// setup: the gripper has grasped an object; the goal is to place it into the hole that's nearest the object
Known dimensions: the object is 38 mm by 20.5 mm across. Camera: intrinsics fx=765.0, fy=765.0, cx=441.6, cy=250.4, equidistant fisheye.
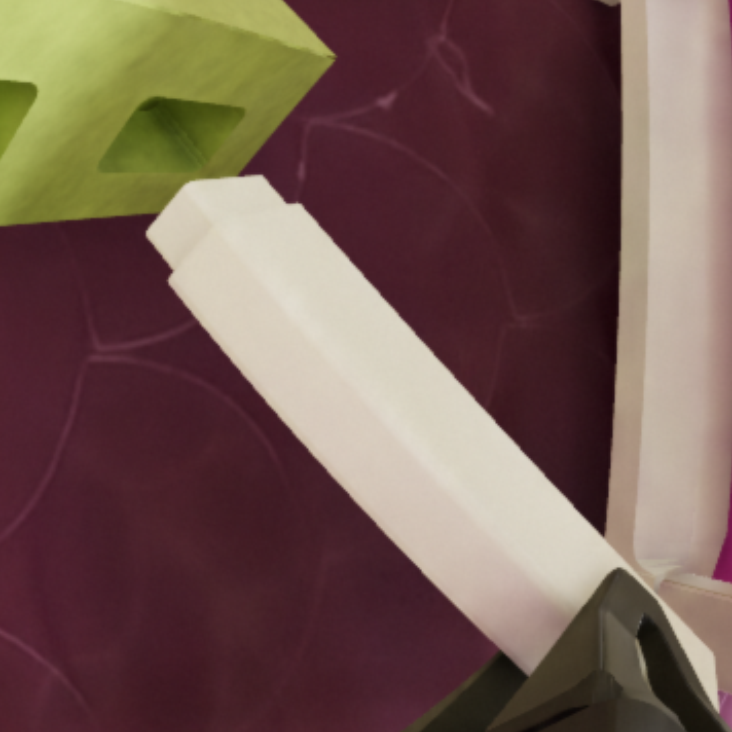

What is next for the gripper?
Swing the object's tail end 4.7 deg toward the camera, pivoting on its leading end. Twist it 2.1 deg counterclockwise, as seen from its tail end. Move the object 3.4 mm right. Then slide it straight in.
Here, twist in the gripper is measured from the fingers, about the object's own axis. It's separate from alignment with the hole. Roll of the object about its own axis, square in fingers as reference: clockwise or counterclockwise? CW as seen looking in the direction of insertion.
Clockwise
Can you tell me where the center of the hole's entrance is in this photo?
(175, 138)
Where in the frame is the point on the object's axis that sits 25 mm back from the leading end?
(279, 288)
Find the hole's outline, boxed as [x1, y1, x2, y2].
[91, 95, 250, 173]
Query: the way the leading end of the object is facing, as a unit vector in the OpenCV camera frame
[-0.67, -0.74, 0.07]
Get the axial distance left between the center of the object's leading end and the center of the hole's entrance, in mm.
18.0
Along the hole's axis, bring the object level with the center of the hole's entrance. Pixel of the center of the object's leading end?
(163, 146)
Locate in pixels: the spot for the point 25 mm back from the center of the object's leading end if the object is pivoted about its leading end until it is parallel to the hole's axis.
(275, 288)
